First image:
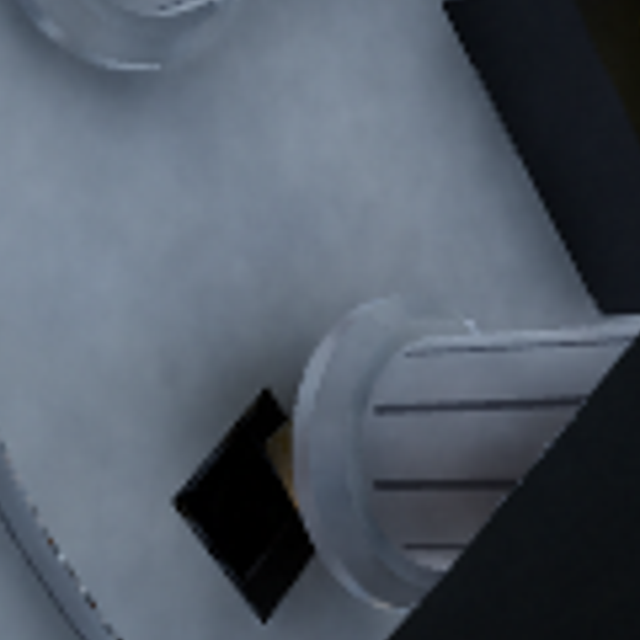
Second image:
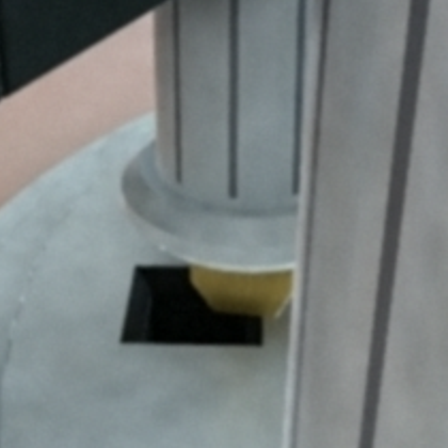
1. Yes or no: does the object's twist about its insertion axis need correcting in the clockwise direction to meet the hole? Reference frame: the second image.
No
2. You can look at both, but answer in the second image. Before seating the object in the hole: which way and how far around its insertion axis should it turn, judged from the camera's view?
counterclockwise 9°
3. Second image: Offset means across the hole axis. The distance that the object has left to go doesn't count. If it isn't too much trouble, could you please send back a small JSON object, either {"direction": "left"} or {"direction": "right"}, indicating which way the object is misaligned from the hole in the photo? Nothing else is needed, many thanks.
{"direction": "right"}
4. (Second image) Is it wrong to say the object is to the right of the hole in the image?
No
